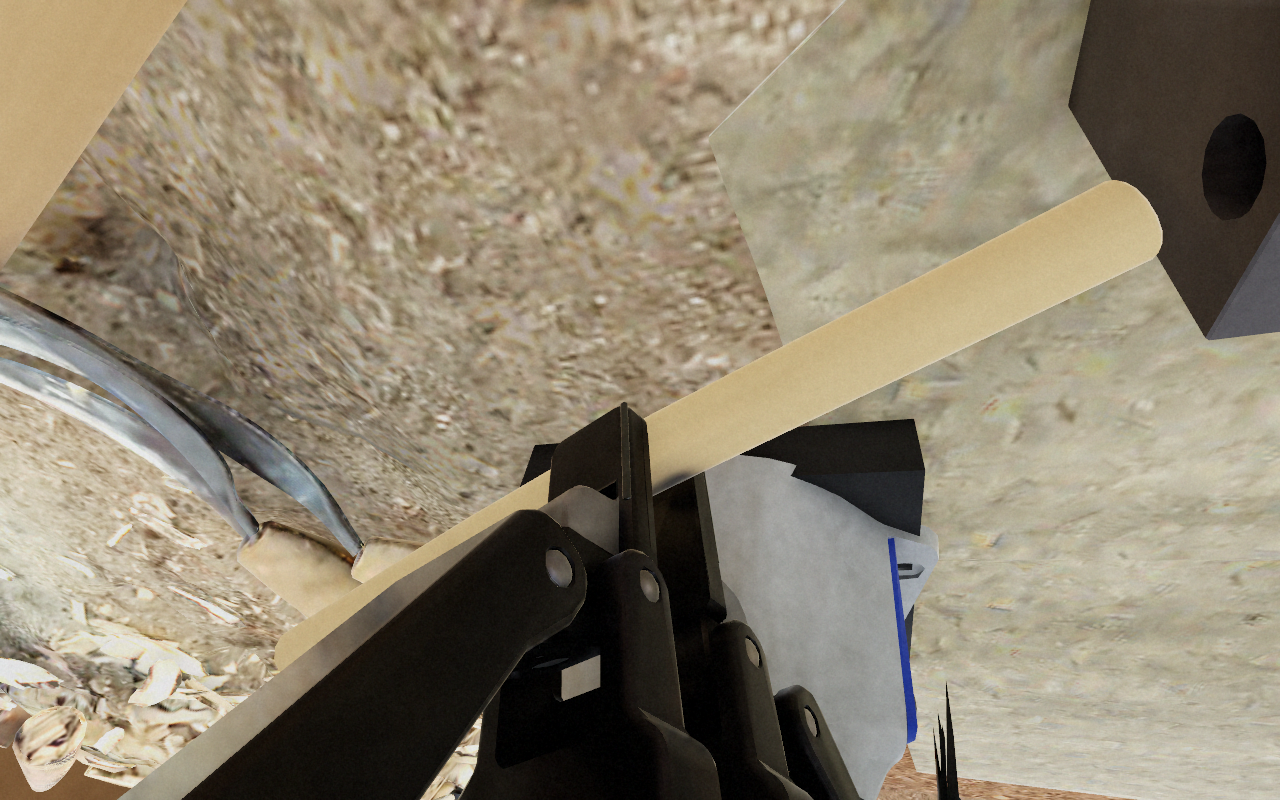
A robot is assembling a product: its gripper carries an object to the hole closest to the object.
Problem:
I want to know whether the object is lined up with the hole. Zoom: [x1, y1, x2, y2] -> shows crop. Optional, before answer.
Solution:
[630, 0, 1280, 650]
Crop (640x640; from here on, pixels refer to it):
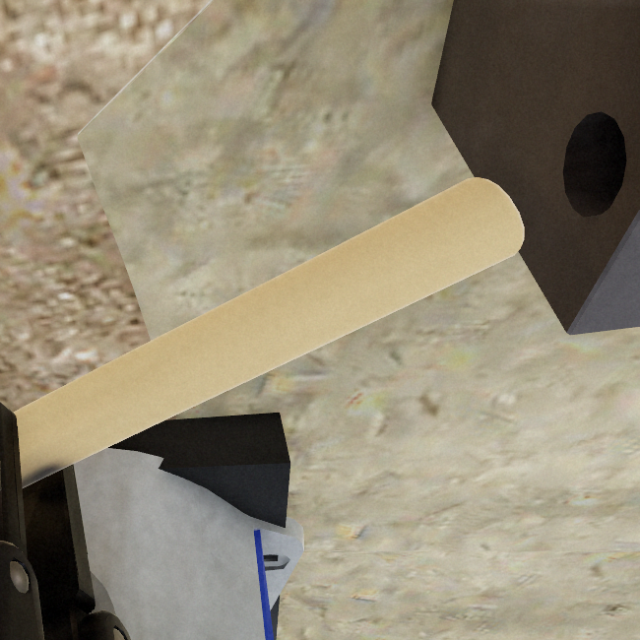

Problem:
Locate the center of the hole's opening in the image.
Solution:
(592, 166)

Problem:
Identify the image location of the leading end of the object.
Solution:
(500, 211)

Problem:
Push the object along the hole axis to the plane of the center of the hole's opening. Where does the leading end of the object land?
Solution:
(612, 190)

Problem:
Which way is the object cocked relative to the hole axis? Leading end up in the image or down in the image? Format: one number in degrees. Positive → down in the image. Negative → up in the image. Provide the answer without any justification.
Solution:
-22

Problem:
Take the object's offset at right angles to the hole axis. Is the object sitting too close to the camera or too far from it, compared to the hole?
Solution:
Too close

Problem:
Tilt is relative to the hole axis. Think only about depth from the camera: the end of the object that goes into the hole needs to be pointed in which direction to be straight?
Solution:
Away from the camera

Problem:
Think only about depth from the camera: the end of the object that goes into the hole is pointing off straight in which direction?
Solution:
Toward the camera
